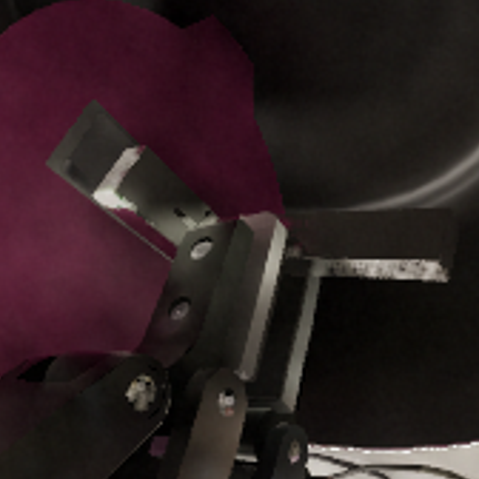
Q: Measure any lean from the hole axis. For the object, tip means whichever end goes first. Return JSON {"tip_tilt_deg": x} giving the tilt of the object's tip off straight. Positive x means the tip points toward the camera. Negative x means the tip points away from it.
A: {"tip_tilt_deg": -5}
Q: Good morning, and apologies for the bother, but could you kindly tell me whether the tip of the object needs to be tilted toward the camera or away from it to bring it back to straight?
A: Toward
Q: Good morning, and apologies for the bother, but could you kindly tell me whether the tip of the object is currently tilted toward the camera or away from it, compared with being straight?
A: Away
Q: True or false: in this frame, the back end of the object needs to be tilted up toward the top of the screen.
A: True
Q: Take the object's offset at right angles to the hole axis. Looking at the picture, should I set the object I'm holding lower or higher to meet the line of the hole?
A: higher
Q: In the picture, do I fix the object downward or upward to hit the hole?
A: Fix it upward in the picture.
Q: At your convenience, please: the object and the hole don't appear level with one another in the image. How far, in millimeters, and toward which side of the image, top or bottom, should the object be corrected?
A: Toward the top, 7.4 mm
